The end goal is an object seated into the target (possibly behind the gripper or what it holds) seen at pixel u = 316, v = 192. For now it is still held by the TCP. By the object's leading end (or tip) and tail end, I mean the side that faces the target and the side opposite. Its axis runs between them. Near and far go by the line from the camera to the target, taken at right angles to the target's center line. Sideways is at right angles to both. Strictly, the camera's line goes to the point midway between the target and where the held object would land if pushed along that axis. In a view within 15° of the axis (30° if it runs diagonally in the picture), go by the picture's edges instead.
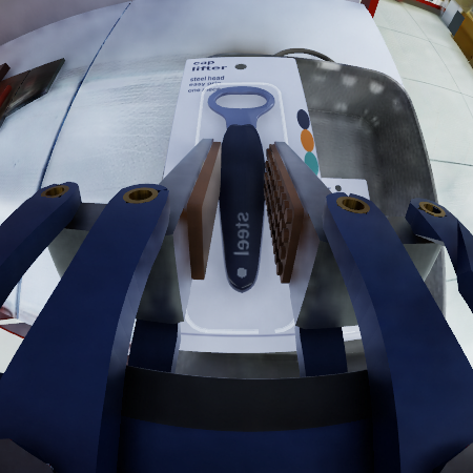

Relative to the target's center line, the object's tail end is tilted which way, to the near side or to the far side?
Far side

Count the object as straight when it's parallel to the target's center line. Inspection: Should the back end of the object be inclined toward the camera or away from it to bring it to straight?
The back end should be inclined 4° toward the camera.

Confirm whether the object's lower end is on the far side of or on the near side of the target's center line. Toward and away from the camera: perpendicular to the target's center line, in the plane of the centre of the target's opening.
Near side

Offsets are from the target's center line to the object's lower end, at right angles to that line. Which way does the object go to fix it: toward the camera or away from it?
Away from the camera, 34.3 mm.

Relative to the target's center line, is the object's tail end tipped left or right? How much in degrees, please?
Left, 2°

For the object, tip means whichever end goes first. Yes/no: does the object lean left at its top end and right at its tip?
yes

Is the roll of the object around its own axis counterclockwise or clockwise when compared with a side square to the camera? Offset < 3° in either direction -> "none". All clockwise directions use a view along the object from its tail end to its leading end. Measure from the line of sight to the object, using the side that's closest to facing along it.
none

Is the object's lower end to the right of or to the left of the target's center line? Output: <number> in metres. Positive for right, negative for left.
-0.0460

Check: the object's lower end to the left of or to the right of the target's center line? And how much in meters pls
Left, 0.0460 m
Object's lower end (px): (241, 159)
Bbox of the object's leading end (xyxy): [148, 59, 335, 346]
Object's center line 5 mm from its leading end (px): (241, 153)
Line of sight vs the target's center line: 27°
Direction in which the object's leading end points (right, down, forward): [0.03, 0.41, 0.91]
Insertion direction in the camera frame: [0.04, 0.34, 0.94]
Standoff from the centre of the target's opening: 0.0743 m
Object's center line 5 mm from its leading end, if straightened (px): (241, 153)
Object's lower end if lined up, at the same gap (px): (352, 136)
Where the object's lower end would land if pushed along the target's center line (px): (242, 211)
